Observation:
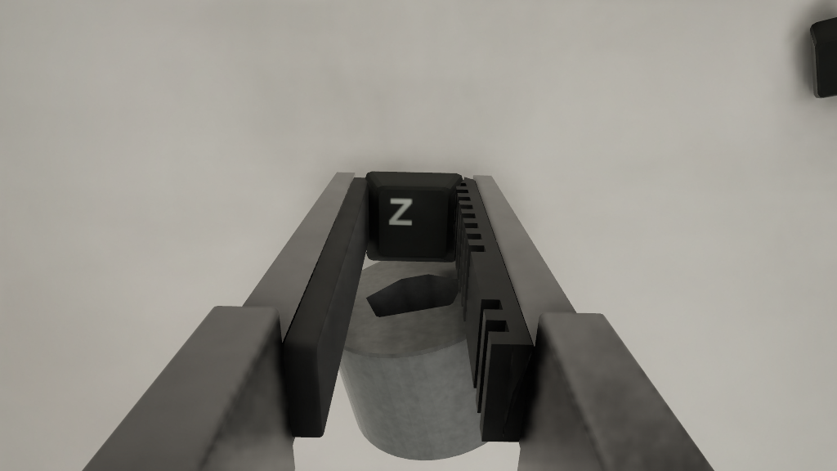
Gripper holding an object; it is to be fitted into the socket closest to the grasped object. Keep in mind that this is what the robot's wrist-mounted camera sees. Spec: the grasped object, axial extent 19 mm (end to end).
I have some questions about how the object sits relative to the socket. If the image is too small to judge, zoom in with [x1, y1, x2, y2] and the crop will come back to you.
[310, 150, 510, 350]
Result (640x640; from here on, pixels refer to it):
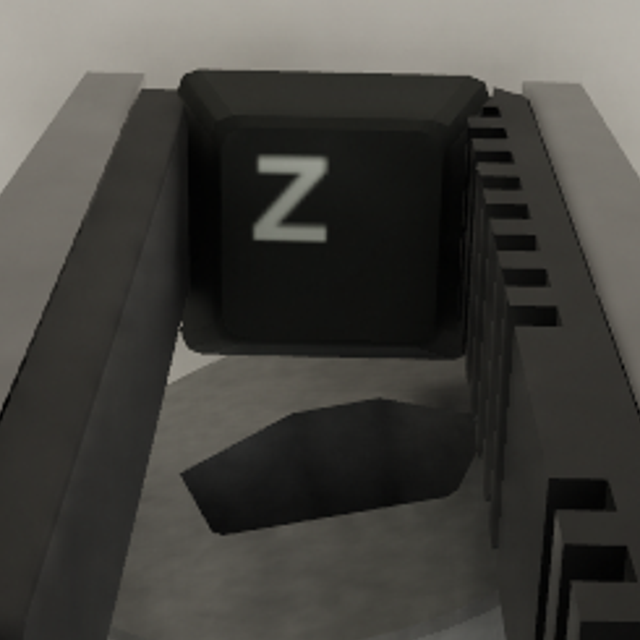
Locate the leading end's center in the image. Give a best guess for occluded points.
[327, 366]
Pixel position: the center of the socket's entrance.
[334, 457]
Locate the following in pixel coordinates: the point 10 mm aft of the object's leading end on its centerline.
[330, 216]
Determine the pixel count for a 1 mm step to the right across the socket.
16.8
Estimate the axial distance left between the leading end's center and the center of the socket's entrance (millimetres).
2.8
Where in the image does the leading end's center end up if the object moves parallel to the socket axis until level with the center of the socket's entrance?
[336, 404]
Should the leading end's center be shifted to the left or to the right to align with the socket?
left
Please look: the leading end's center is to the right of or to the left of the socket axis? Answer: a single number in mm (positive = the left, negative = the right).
-0.9
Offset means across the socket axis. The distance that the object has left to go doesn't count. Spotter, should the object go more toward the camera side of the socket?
Yes
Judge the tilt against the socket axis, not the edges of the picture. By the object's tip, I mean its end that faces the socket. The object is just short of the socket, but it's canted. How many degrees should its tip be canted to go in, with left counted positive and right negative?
-13°
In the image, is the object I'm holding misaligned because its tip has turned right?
No
